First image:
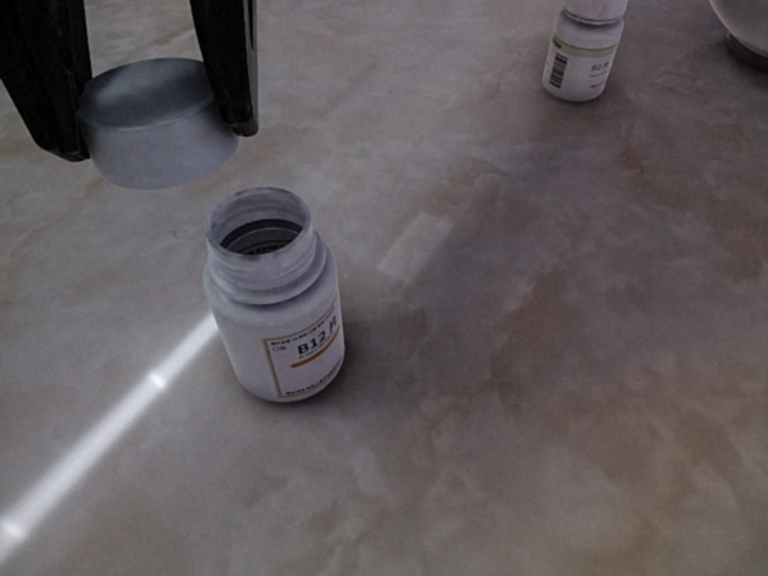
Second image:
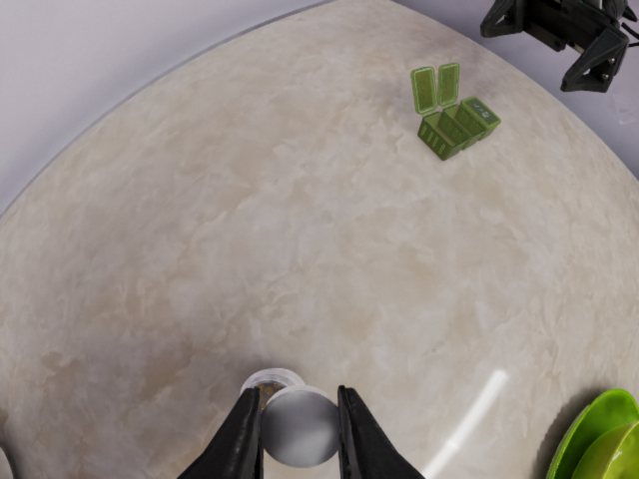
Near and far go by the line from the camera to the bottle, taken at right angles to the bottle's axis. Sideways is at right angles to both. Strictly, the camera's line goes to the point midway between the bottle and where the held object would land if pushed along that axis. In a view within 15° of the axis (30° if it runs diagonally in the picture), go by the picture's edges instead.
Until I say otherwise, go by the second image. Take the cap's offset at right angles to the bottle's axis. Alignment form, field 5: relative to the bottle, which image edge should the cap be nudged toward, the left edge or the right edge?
Left edge

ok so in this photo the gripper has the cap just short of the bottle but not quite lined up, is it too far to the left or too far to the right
too far to the right

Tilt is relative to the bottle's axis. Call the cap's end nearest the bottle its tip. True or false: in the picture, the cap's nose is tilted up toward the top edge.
True

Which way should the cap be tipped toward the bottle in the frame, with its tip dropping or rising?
dropping

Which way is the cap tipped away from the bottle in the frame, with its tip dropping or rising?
rising

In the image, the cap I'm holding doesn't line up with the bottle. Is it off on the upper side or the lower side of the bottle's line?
lower

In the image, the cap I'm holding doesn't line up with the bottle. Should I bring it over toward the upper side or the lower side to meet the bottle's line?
upper
